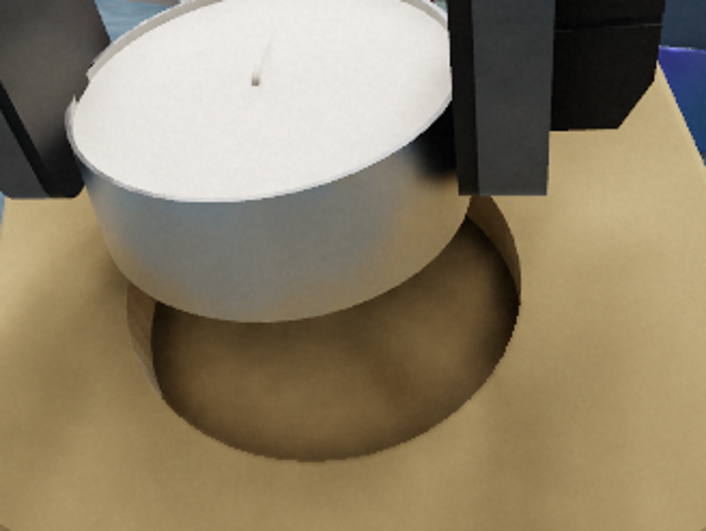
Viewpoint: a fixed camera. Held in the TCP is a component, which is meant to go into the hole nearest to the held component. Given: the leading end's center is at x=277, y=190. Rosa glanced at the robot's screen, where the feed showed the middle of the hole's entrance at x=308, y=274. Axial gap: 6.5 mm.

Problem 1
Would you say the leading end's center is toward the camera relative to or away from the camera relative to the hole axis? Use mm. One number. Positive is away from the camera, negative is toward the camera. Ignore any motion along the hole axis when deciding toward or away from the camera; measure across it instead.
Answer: 7.0
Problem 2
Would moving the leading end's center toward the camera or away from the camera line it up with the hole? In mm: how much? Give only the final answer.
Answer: Toward, 7.0 mm
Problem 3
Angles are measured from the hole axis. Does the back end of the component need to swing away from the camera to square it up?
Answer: No
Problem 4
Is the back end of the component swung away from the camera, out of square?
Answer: Yes
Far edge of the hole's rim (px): x=261, y=140
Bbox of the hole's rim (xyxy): [126, 127, 521, 460]
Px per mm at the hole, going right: 9.6
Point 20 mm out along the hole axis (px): x=268, y=159
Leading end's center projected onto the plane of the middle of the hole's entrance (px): x=289, y=224
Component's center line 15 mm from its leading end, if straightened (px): x=244, y=97
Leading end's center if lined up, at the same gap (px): x=296, y=241
